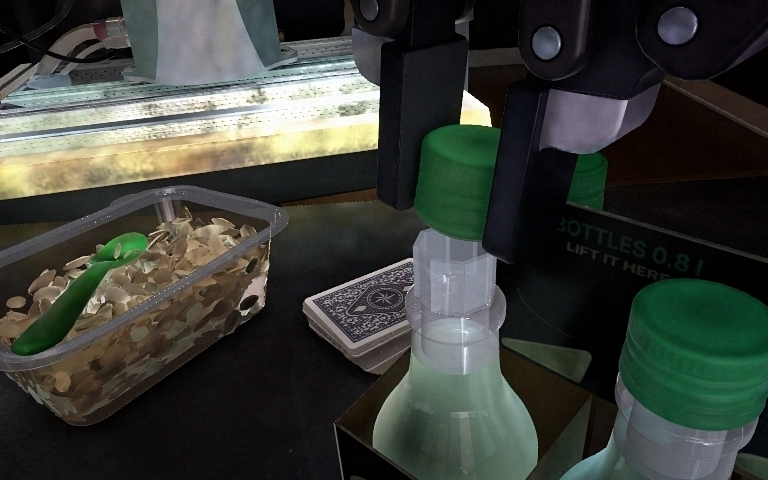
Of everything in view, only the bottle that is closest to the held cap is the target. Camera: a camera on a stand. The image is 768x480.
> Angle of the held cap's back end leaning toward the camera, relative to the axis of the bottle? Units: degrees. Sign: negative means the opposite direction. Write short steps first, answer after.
Lower end at (468, 215)
10 mm back along its center line: (474, 176)
If it were straight, that would be at (469, 175)
The difference has a component of 0.6 px toward the camera
At about 1.8 px/mm, that's 0.6 / 1.8 = 0.3 mm
Its back end leans asin(0.3 / 10) = 2° that way, so its lower end points away from the camera
Answer: 2

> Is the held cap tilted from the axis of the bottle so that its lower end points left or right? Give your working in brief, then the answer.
Lower end at (468, 215)
10 mm back along its center line: (474, 176)
If it were straight, that would be at (469, 175)
The difference has a component of 5.5 px right
At about 4.56 px/mm, that's 5.5 / 4.56 = 1.2 mm
Its back end leans asin(1.2 / 10) = 7° that way, so its lower end points left
Answer: Left
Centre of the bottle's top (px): (455, 242)
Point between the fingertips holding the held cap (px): (466, 213)
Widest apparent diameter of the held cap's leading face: 109 px
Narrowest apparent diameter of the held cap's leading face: 53 px
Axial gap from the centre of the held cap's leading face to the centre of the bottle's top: 7.0 mm
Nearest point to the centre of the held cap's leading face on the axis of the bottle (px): (455, 216)
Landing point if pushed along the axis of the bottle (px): (468, 242)
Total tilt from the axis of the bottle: 7°
